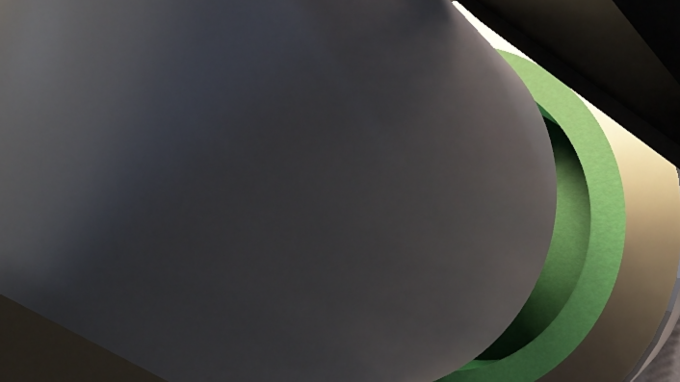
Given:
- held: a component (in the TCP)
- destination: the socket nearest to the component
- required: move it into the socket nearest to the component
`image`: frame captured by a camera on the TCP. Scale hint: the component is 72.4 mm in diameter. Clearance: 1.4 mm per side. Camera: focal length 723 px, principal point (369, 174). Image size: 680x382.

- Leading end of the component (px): (364, 195)
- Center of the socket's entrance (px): (437, 217)
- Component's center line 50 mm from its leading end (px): (199, 144)
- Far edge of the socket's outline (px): (313, 184)
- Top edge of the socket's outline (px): (474, 74)
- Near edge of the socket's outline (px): (586, 257)
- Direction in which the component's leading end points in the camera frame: [0.42, 0.16, 0.89]
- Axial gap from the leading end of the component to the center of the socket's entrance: 48 mm
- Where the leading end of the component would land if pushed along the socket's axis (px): (450, 218)
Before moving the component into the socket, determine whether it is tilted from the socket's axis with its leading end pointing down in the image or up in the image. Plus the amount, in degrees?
Down, 1°
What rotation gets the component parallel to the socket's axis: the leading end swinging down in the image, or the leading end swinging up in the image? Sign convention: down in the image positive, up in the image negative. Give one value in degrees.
-1
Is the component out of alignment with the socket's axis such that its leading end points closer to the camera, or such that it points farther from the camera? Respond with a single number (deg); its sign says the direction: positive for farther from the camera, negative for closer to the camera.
1
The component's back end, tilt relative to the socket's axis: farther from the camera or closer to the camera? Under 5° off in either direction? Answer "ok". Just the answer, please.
ok
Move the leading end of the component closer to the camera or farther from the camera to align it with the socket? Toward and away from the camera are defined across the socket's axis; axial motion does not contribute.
Farther
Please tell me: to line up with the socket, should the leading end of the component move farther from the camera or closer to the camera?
Farther
